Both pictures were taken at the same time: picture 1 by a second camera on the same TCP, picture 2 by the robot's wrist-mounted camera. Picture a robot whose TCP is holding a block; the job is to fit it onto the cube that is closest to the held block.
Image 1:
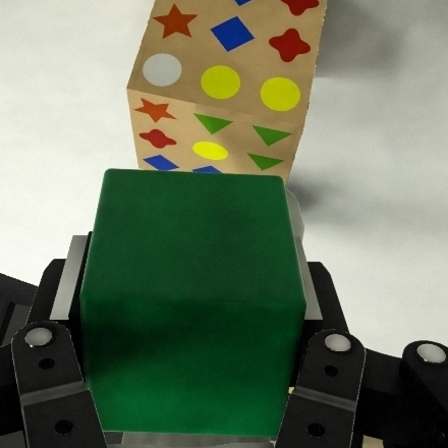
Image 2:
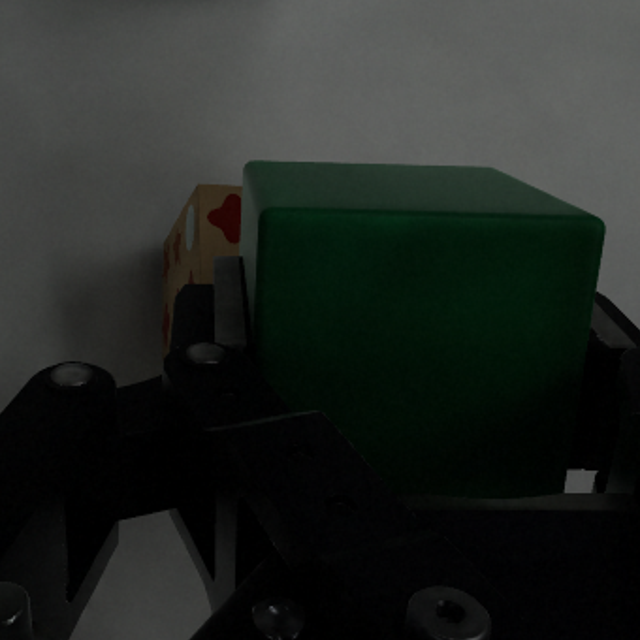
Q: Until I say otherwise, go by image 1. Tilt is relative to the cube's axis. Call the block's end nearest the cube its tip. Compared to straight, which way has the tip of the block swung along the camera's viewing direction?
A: Away from the camera
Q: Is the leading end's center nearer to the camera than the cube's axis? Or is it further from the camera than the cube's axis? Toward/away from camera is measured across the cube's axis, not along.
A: Nearer
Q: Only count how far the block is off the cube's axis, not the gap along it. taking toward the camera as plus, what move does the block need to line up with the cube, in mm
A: -5.5 mm
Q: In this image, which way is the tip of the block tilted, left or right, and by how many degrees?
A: Left, 9 degrees
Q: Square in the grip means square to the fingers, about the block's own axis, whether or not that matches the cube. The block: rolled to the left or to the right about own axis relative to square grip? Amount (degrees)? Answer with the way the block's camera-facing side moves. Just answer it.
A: 1 degree right
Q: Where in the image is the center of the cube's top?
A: (211, 150)
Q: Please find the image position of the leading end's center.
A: (190, 237)
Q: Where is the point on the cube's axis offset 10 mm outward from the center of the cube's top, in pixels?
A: (204, 177)
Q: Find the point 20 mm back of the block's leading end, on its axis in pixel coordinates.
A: (189, 285)
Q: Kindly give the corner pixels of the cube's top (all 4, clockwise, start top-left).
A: (124, 90), (306, 127), (281, 199), (136, 169)
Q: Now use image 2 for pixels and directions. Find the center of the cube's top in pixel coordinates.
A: (308, 292)
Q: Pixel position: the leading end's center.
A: (359, 284)
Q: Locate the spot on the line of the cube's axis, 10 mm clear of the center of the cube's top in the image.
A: (323, 283)
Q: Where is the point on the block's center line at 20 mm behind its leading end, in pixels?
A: (379, 315)
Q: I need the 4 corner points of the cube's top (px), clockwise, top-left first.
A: (198, 181), (405, 194), (420, 405), (200, 403)
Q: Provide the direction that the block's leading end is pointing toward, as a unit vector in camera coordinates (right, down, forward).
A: [0.00, -0.28, 0.96]
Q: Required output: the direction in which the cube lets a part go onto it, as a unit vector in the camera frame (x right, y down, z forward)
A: [-0.21, 0.23, 0.95]
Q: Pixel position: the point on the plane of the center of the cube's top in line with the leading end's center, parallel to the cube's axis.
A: (307, 315)
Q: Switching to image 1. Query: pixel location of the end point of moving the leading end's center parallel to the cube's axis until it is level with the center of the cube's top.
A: (213, 143)
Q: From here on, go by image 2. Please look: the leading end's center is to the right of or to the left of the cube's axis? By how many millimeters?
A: 0.5 mm left
